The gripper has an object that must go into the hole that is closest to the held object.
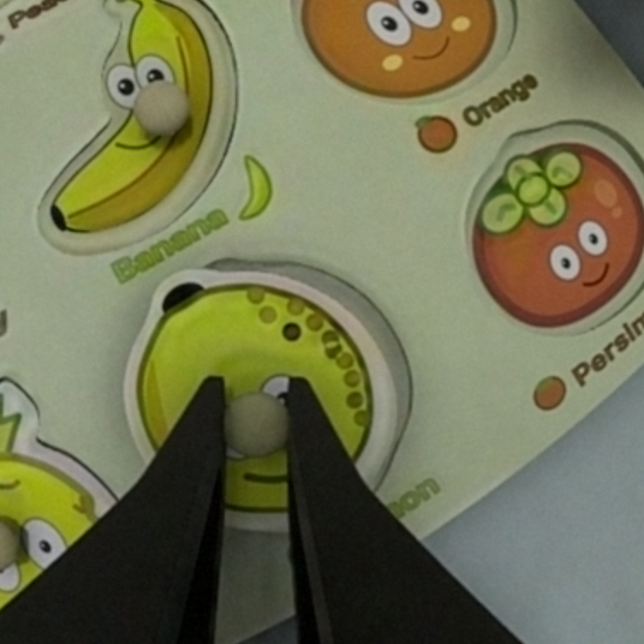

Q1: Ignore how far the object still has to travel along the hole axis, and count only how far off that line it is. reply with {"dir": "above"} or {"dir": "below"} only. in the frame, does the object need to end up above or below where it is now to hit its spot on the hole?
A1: {"dir": "above"}
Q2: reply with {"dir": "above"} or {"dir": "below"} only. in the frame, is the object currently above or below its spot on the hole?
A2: {"dir": "below"}
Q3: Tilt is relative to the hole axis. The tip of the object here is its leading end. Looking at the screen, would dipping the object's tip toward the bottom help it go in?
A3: Yes
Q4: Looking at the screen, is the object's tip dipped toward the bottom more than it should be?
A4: No
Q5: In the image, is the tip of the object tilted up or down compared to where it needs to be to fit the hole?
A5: up
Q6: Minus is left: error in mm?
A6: -5.0 mm
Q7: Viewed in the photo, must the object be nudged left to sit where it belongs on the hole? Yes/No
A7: No
